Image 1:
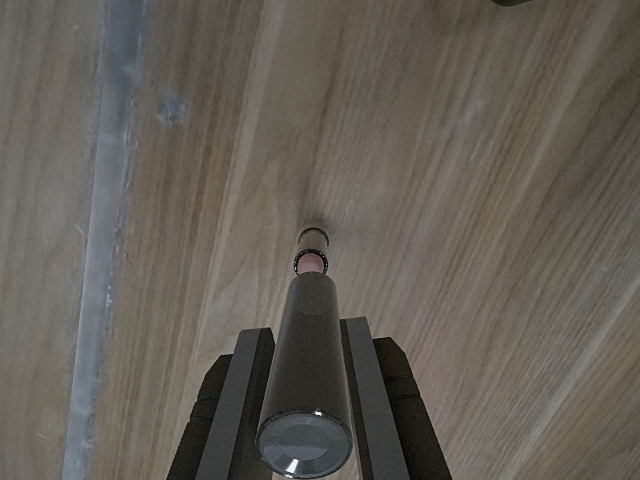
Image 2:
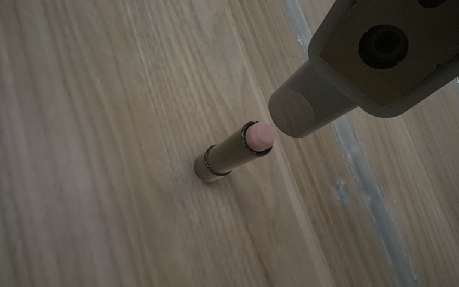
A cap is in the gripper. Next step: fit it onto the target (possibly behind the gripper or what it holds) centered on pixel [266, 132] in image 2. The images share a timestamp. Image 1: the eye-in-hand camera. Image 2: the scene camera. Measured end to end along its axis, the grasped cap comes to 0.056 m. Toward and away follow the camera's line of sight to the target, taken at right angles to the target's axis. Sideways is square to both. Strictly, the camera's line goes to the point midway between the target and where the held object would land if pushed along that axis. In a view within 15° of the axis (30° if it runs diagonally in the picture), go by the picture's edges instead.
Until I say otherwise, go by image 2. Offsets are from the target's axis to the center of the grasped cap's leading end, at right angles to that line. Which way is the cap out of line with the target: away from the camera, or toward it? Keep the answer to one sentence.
It is out of line toward the camera.
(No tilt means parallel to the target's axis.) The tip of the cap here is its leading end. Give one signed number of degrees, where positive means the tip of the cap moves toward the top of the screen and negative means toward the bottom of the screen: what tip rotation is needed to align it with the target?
4
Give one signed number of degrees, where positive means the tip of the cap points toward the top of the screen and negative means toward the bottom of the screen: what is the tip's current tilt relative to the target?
-4
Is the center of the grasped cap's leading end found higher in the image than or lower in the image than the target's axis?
higher
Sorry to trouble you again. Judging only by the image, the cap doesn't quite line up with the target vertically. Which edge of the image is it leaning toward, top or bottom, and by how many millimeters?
Top, 1.8 mm
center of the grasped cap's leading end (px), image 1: [312, 294]
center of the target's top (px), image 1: [310, 270]
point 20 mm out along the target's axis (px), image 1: [307, 290]
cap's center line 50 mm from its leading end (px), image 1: [306, 416]
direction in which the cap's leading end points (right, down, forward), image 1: [0.00, -0.32, 0.95]
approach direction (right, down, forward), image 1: [0.01, -0.25, 0.97]
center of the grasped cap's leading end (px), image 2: [292, 112]
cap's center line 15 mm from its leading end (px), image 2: [323, 88]
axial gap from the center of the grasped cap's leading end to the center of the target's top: 19.4 mm
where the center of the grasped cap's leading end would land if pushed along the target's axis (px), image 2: [261, 130]
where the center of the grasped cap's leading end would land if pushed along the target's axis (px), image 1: [314, 274]
